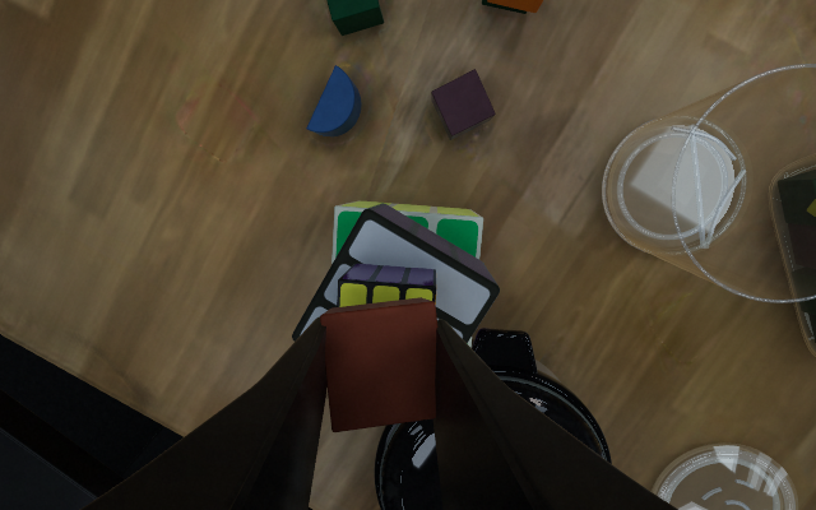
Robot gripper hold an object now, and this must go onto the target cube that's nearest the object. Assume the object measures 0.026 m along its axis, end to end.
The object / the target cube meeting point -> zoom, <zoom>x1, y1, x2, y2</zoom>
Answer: <zoom>290, 230, 510, 450</zoom>
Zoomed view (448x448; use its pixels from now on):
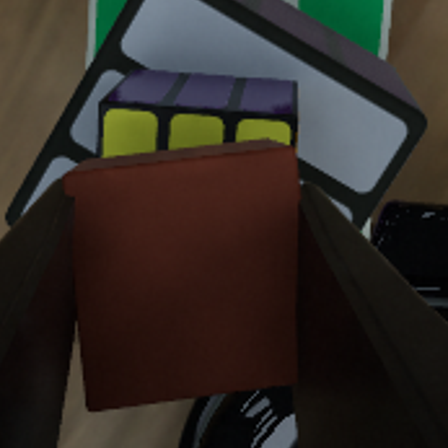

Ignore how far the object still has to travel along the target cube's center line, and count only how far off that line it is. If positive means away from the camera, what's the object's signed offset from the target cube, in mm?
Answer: +2 mm

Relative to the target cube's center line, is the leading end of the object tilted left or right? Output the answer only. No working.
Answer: left

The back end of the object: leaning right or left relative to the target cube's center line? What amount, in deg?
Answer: right, 4°

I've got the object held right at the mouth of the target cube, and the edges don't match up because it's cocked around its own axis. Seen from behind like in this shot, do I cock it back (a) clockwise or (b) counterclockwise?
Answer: a

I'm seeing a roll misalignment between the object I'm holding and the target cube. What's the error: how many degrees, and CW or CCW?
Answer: 10° CCW

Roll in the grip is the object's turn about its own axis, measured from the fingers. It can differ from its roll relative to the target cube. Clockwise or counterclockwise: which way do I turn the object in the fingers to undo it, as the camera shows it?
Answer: clockwise

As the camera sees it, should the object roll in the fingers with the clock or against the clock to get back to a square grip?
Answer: with the clock

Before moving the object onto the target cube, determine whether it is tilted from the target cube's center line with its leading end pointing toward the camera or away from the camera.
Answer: away

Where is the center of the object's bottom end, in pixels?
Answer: [187, 243]

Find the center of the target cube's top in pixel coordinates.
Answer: [192, 205]

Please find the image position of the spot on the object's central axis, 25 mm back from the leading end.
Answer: [192, 277]

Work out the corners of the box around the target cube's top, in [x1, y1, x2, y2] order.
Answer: [89, 100, 299, 308]

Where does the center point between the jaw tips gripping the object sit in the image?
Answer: [177, 202]

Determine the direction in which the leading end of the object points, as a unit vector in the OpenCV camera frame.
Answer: [-0.08, 0.06, 1.00]

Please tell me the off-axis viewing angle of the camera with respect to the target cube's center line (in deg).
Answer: 19°

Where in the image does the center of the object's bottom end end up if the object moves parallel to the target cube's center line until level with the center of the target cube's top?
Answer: [194, 221]

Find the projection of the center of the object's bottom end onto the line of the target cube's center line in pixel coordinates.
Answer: [185, 227]
